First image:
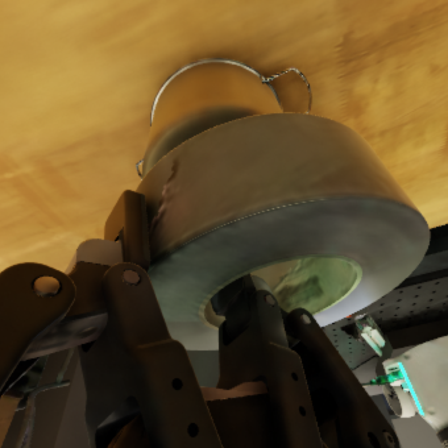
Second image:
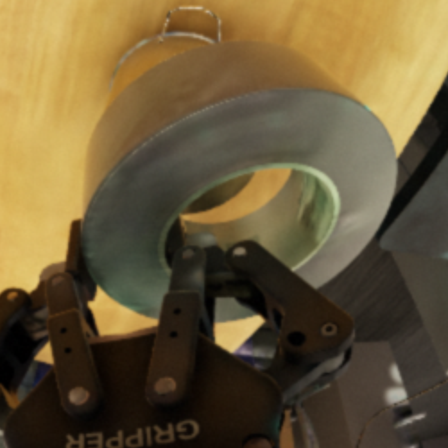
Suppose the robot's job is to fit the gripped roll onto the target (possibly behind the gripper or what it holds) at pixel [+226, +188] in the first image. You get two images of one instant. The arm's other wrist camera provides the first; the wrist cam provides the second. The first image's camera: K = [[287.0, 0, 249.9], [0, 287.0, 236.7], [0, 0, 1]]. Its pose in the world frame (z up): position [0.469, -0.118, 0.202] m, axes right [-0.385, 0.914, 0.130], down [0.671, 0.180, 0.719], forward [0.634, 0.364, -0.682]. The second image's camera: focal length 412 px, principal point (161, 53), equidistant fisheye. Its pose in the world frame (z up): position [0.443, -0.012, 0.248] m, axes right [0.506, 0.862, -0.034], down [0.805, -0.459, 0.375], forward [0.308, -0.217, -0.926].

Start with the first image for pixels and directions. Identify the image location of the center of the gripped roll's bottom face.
(259, 226)
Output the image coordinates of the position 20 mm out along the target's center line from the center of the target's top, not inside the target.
(228, 211)
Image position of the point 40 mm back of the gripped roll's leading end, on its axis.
(277, 288)
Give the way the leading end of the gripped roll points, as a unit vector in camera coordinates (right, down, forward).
[-0.22, -0.79, 0.57]
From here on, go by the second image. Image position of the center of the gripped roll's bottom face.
(225, 171)
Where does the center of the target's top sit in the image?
(178, 157)
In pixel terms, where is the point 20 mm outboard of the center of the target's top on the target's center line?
(178, 181)
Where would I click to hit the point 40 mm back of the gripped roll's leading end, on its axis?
(248, 227)
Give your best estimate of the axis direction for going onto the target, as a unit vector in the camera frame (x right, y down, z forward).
[0.03, -0.38, 0.93]
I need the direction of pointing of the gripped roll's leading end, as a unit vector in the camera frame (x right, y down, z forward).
[-0.12, -0.38, 0.92]
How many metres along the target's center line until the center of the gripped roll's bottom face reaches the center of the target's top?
0.0162 m
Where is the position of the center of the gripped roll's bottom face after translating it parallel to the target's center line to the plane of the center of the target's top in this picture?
(223, 152)
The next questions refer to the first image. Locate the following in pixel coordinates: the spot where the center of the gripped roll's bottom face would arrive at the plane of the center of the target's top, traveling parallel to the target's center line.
(255, 208)
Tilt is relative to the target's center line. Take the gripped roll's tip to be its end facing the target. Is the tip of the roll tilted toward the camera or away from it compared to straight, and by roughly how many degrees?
Toward the camera, 8°
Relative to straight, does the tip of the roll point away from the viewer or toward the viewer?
toward
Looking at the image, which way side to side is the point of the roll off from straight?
Left
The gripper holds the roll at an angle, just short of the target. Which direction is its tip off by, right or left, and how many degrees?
Left, 4 degrees
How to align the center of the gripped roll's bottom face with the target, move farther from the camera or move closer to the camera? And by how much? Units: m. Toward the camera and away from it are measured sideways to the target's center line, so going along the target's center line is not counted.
closer, 0.0187 m
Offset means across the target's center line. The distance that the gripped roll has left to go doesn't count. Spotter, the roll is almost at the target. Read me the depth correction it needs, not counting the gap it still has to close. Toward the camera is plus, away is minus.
+18.7 mm
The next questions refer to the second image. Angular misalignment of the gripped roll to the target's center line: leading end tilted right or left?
left
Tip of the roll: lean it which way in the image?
Right
